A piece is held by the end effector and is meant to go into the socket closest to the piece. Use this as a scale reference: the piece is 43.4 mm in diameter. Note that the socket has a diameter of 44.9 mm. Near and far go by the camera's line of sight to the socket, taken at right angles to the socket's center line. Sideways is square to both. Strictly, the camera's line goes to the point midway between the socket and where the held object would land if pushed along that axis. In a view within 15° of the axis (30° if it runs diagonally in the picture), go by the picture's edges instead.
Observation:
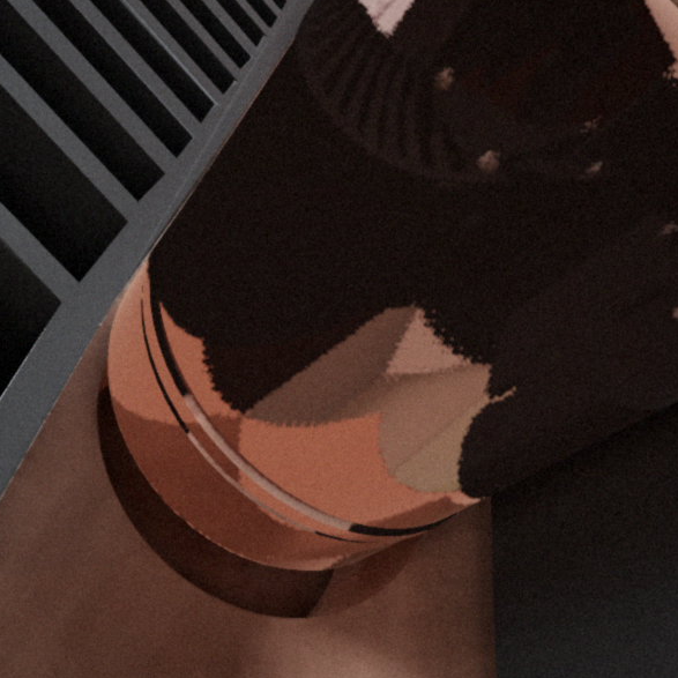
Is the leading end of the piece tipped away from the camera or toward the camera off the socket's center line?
toward
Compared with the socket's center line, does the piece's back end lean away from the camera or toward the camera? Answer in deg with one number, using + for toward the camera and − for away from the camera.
-4
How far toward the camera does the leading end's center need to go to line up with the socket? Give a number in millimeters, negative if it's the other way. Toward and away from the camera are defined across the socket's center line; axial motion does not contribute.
0.4
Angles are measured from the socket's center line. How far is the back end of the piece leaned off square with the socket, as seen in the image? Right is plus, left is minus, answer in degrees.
3°
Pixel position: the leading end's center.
(277,392)
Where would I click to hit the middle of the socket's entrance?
(282,422)
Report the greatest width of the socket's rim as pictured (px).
370 px
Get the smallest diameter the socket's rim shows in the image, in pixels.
303 px
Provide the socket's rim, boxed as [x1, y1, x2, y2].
[96, 274, 432, 617]
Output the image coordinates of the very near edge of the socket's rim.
(157,554)
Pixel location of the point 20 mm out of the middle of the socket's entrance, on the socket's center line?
(367,339)
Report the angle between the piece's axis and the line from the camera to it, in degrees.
43°
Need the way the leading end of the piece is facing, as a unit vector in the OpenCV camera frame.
[-0.54, 0.54, 0.64]
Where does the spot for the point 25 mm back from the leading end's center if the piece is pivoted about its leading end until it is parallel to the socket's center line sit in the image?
(389,272)
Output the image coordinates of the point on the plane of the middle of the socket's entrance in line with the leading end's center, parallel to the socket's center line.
(267,403)
